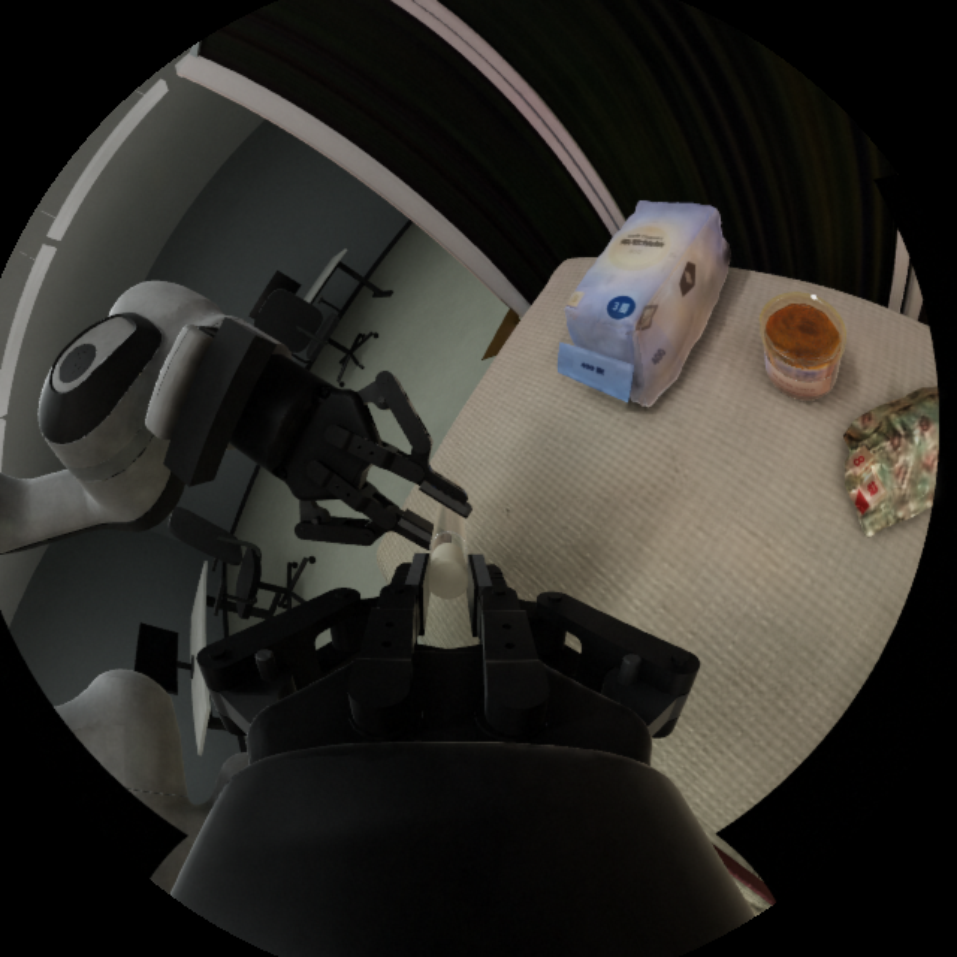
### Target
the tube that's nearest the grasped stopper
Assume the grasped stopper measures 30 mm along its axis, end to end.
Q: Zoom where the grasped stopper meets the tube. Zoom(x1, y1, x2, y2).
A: zoom(360, 490, 510, 640)
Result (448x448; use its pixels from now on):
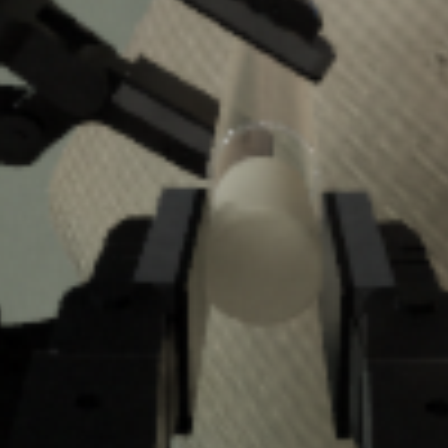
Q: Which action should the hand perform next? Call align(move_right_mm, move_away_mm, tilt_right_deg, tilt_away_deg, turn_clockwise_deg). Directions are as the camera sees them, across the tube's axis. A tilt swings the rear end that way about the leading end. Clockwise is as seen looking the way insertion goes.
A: align(0.1, -2.0, -1, 0, 0)
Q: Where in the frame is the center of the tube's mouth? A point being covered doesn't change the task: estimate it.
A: x=264, y=176
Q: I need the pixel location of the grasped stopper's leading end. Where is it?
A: x=262, y=199
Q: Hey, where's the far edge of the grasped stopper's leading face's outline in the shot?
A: x=260, y=242
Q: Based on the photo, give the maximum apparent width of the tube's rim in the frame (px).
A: 98 px
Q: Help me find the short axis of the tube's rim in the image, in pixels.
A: 92 px
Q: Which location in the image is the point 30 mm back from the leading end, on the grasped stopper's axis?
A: x=261, y=271
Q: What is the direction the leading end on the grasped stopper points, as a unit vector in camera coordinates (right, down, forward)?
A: [-0.07, -0.15, 0.99]
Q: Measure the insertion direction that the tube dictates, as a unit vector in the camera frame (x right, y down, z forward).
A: [-0.06, -0.14, 0.99]
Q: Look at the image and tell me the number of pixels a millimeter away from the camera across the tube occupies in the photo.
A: 5.2
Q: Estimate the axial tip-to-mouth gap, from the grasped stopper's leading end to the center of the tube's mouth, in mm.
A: 6.2 mm
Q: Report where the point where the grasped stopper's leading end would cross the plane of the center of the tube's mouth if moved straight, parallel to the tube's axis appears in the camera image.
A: x=263, y=186
